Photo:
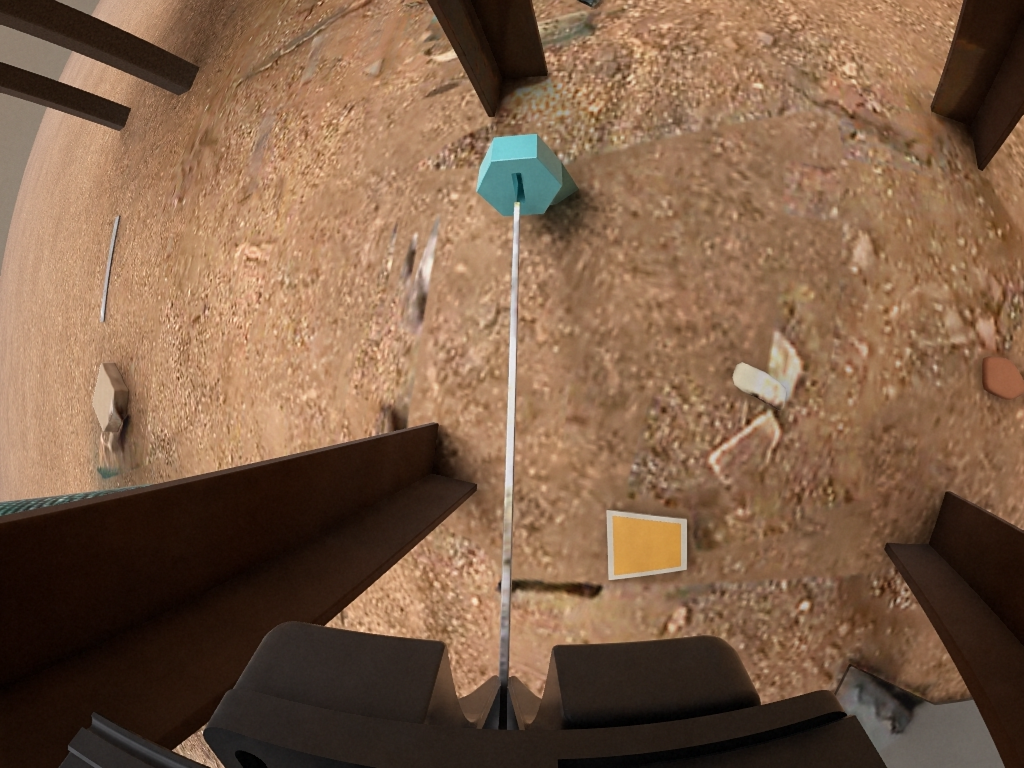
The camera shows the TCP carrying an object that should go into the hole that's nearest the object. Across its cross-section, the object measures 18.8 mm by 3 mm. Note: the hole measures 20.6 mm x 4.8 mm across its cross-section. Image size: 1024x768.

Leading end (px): [517, 215]
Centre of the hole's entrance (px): [518, 188]
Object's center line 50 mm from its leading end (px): [515, 290]
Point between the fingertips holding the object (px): [502, 684]
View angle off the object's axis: 41°
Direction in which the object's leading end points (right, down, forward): [0.03, -0.88, 0.47]
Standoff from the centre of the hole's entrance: 8.5 mm
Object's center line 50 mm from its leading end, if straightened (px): [513, 292]
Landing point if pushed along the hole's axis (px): [517, 205]
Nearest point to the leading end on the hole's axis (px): [518, 199]
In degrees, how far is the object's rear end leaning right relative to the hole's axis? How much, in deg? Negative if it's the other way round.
1
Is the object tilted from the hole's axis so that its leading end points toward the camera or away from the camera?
Away
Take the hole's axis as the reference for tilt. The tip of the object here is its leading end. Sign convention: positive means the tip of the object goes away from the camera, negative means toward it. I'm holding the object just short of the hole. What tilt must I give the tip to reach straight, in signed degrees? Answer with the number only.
-2
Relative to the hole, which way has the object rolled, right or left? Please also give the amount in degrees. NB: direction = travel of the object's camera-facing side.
Right, 7°
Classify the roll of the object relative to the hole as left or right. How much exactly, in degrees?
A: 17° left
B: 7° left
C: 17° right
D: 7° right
D
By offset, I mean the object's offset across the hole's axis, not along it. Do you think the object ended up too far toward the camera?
No
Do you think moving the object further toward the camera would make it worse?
No
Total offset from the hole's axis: 11.4 mm
